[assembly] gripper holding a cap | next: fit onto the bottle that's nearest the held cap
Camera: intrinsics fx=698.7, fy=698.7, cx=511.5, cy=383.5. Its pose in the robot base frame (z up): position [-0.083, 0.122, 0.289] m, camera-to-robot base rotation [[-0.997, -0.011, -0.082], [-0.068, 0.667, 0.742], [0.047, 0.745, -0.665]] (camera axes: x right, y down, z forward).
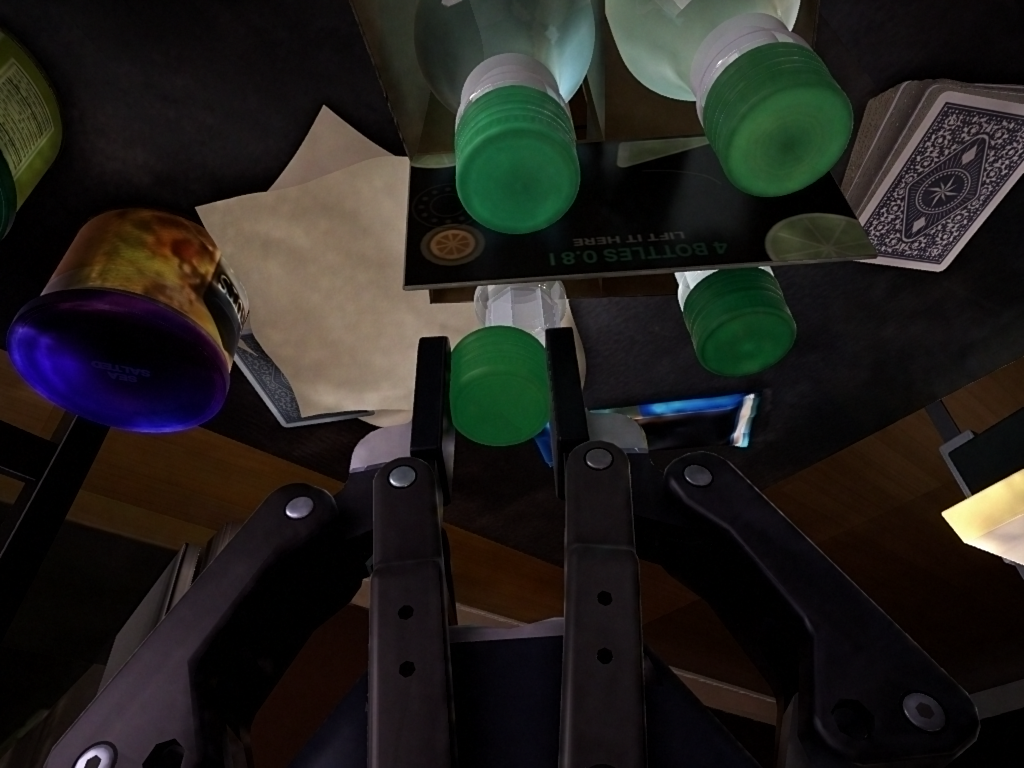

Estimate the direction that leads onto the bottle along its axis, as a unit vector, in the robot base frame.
[0.00, 0.00, -1.00]
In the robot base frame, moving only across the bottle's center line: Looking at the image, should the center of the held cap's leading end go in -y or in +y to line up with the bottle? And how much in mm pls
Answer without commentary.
0.7 mm -y
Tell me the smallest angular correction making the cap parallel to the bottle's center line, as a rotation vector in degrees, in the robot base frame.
[-9, -1, 0]
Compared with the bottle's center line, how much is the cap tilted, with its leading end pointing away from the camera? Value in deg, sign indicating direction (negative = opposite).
9
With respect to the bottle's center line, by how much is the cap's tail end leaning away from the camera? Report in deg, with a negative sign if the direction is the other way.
-9
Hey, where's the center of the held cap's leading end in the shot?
[498, 363]
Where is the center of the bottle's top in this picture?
[524, 351]
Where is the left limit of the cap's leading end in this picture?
[449, 366]
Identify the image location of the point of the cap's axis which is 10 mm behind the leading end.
[500, 388]
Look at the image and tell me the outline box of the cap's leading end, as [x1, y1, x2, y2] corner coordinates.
[449, 321, 548, 401]
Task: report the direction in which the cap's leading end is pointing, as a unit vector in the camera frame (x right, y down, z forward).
[-0.04, -0.63, 0.78]
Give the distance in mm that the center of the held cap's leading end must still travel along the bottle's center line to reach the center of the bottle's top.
3.6 mm
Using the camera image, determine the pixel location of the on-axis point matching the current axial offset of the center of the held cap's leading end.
[525, 361]
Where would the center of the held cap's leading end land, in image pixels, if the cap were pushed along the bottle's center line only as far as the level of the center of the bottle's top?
[498, 353]
